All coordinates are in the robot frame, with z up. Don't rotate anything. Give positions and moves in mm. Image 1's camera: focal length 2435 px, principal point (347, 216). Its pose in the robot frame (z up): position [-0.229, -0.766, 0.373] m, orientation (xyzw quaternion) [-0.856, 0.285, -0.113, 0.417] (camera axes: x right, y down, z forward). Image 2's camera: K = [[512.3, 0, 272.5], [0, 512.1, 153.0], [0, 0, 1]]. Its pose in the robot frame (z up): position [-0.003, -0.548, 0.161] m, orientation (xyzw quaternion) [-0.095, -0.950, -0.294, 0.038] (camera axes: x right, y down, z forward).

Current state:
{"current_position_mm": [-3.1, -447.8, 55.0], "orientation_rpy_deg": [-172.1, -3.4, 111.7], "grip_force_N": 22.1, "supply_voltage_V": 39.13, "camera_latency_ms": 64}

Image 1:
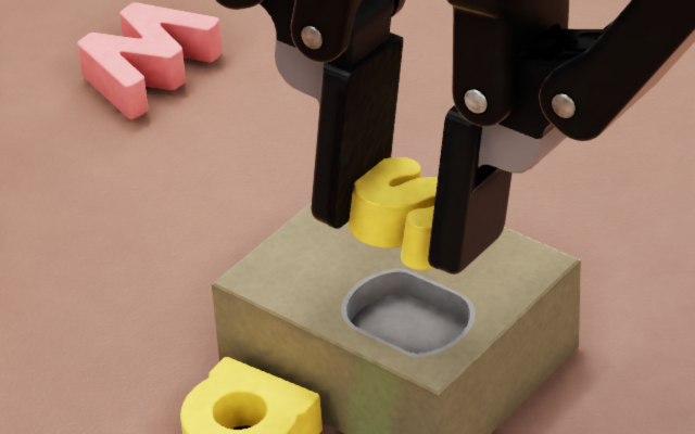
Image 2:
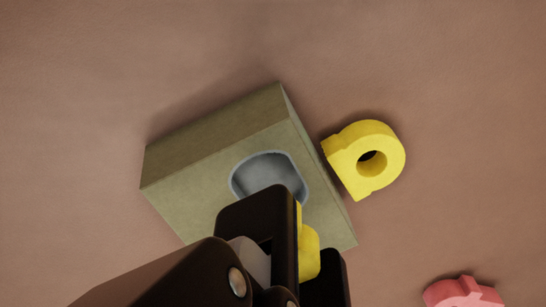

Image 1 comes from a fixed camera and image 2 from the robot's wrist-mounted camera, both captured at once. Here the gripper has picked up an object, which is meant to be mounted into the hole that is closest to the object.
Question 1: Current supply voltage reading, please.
39.13 V
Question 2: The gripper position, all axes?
[-3.1, -447.8, 55.0]
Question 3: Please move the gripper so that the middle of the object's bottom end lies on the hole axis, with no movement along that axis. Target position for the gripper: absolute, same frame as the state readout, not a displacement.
[-2.8, -446.3, 55.0]
